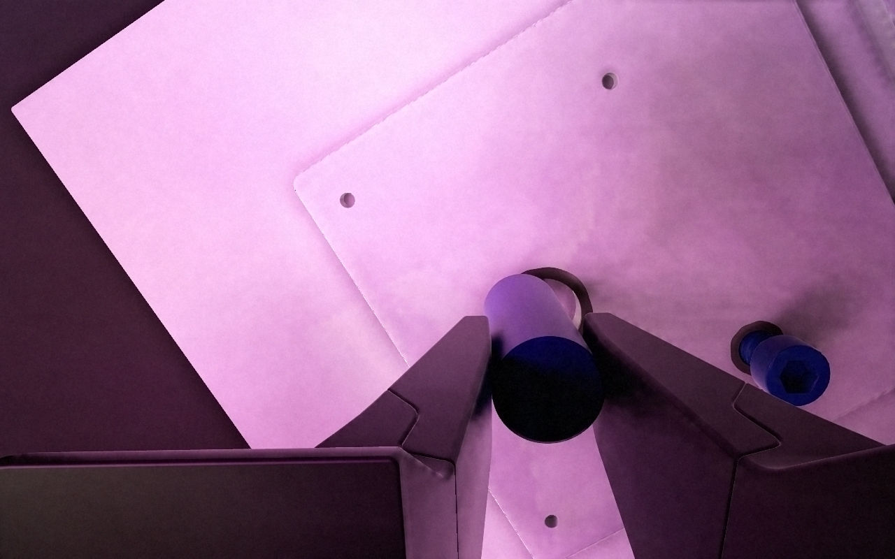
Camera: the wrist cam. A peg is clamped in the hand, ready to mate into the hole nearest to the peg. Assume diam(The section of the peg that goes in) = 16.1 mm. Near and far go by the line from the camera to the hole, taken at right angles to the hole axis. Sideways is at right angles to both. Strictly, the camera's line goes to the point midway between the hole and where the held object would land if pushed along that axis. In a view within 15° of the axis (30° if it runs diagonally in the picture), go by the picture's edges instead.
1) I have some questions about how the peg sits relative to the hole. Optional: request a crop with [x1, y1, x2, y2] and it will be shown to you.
[410, 250, 660, 500]
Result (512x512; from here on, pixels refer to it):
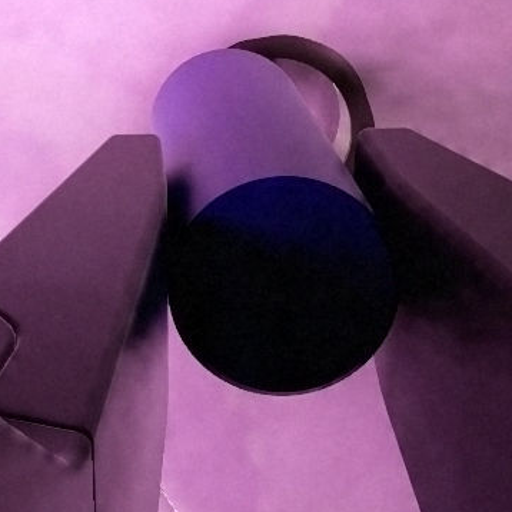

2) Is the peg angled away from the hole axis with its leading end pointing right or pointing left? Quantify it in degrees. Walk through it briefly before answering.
Leading end at (227, 123)
30 mm back along its center line: (257, 207)
If it were straight, that would be at (256, 211)
The difference has a component of 2.2 px right
At about 12.08 px/mm, that's 2.2 / 12.08 = 0.2 mm
Its tail end leans asin(0.2 / 30) = 0° that way
Final answer: 0 degrees

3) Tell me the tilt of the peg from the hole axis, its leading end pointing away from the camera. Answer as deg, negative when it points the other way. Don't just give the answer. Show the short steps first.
If it were straight, the peg would be seen about 15° from end-on
It's seen about 14° from end-on
Its tail end leans 15 - 14 = 1° toward the camera, so its leading end points away from the camera
Final answer: +1

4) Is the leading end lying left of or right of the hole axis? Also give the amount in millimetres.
left, 4.2 mm

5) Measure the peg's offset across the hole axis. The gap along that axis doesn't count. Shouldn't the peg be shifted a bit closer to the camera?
No

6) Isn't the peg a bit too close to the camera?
Yes

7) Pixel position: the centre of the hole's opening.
(274, 134)

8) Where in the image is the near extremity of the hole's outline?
(246, 63)

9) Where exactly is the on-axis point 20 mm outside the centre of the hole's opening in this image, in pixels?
(298, 186)

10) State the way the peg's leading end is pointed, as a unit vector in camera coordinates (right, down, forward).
[0.02, -0.19, 0.98]

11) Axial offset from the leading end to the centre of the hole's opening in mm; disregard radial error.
7.2 mm

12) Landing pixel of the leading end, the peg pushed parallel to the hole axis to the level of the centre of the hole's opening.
(221, 107)
